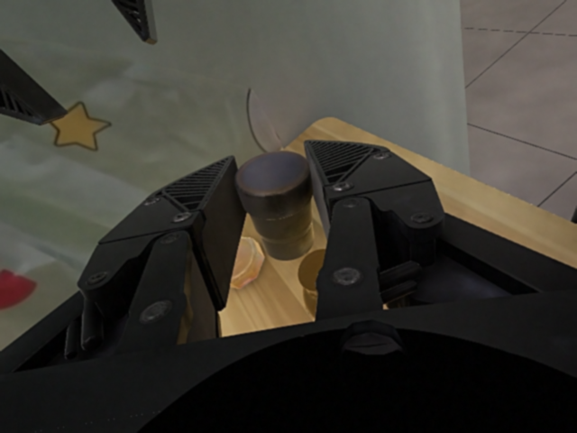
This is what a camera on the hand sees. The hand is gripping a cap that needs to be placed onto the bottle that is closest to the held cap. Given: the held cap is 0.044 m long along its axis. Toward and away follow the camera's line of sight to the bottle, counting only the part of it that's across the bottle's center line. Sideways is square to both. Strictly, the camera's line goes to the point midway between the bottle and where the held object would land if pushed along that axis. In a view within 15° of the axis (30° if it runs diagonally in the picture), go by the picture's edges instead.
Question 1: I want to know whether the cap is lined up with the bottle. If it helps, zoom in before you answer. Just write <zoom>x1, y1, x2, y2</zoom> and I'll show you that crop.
<zoom>170, 120, 360, 310</zoom>
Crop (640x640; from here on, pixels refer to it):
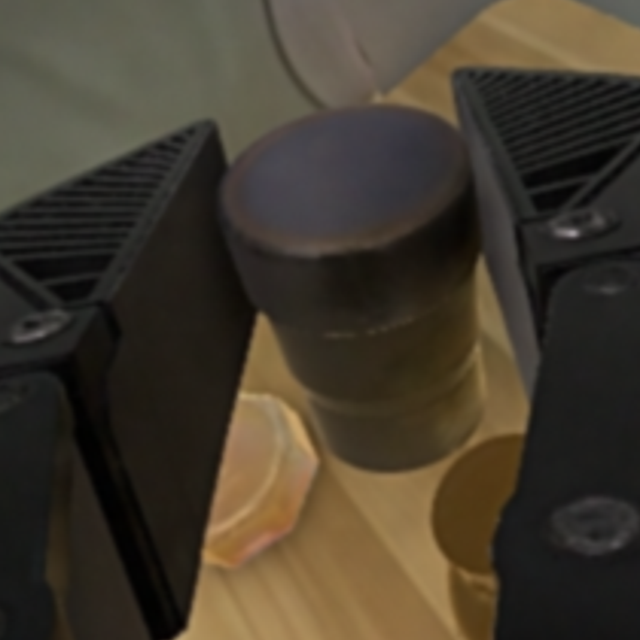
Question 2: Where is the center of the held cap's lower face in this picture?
(400, 407)
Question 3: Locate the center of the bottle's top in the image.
(500, 501)
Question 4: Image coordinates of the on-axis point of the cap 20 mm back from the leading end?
(375, 313)
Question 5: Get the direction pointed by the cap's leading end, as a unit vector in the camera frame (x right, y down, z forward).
[0.18, 0.72, 0.67]
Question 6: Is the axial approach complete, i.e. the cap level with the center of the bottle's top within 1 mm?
no
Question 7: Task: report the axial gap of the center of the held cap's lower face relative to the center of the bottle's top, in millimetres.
20.8
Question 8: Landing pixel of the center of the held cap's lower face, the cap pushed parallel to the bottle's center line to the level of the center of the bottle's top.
(456, 468)
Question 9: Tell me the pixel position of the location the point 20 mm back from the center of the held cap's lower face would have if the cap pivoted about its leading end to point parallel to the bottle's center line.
(336, 337)
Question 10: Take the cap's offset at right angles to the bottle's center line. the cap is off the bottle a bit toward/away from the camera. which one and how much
away, 11.0 mm
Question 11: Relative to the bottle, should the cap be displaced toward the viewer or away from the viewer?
Toward the viewer
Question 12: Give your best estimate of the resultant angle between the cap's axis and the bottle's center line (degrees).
19
